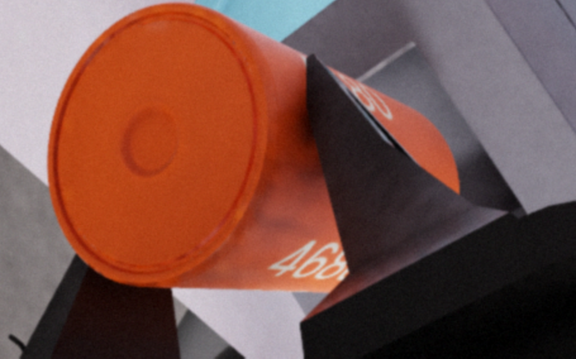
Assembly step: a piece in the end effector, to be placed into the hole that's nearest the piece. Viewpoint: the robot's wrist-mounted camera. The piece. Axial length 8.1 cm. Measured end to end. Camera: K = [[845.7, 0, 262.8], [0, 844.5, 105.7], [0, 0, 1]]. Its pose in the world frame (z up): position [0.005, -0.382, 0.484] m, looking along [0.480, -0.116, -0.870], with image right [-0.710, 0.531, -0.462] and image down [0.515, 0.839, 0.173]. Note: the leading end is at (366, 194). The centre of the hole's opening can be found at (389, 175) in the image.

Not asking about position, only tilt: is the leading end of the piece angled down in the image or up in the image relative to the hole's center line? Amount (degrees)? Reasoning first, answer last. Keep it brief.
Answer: Leading end at (366, 194)
50 mm back along its center line: (252, 165)
If it were straight, that would be at (271, 264)
The difference has a component of 89.3 px up in the image
At about 5.06 px/mm, that's 89.3 / 5.06 = 17.6 mm
Its tail end leans asin(17.6 / 50) = 21° that way, so its leading end points down in the image
So: 21° down
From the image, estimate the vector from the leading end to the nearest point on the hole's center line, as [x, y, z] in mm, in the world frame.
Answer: [0.1, -0.5, 0.0]
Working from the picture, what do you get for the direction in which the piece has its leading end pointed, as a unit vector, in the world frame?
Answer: [0.12, 0.35, -0.93]
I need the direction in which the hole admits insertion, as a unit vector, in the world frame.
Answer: [0.00, 0.00, -1.00]
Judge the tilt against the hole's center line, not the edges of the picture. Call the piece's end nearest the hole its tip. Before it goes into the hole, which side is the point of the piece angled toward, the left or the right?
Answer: It's angled toward the right.
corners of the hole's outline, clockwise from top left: (267, 140), (412, 39), (528, 214), (367, 299)
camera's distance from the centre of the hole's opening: 22.0 cm
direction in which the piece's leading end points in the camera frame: [0.53, 0.20, 0.82]
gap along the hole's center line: 17.2 mm
